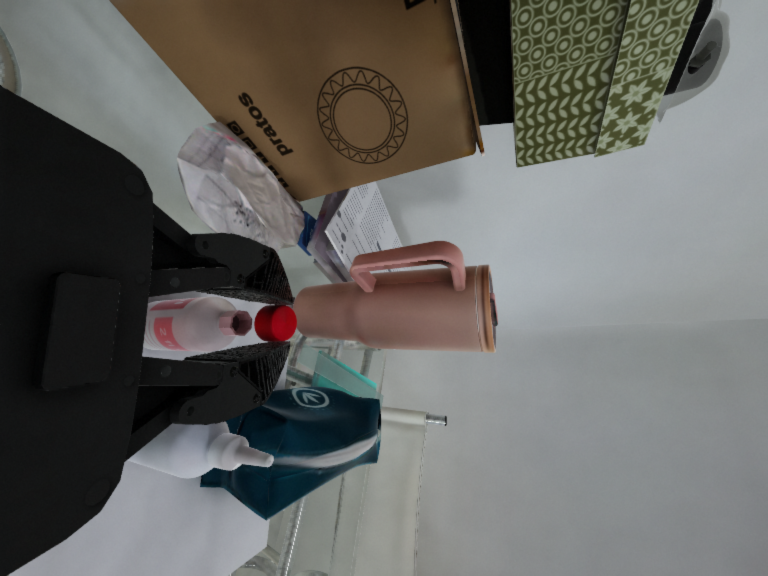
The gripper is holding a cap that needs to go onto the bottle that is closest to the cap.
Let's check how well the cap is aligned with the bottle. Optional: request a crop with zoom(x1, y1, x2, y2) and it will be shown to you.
zoom(180, 270, 280, 370)
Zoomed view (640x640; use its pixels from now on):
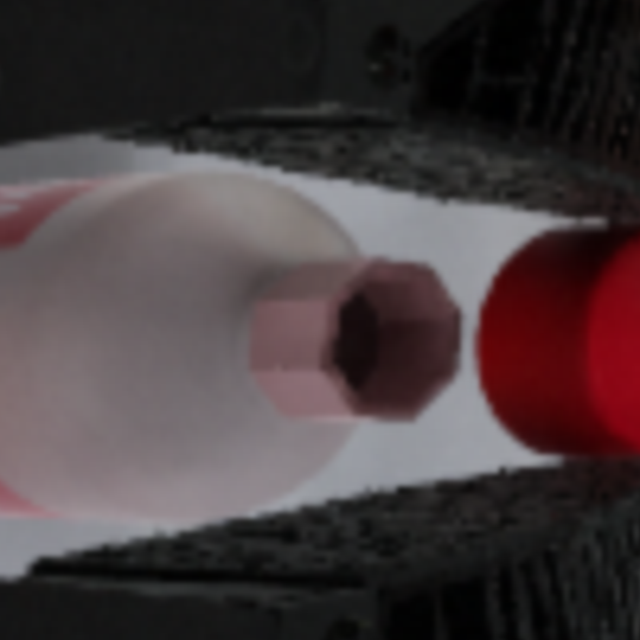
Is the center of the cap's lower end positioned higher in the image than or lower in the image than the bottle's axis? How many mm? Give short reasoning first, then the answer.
Leading end at (562, 341), bottle at (395, 339)
Gap along the axis ≈ 27.3 mm
Pushed straight on, it lands at (378, 346)
Its miss has a component of 6.0 px toward the bottom of the picture
Scale that way ≈ 9.08 px/mm
Offset = 6.0 / 9.08 = 0.7 mm
Answer: 0.7 mm lower
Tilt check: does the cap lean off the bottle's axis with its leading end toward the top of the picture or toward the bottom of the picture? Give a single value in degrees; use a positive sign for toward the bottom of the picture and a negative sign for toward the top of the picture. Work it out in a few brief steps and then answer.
Leading end at (562, 341)
10 mm back along its center line: (635, 340)
If it were straight, that would be at (635, 339)
The difference has a component of 0.7 px toward the bottom of the picture
At about 9.87 px/mm, that's 0.7 / 9.87 = 0.1 mm
Its rear end leans asin(0.1 / 10) = 1° that way, so its leading end points toward the top of the picture
Answer: -1
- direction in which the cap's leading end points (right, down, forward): [-0.91, 0.06, 0.41]
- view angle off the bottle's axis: 39°
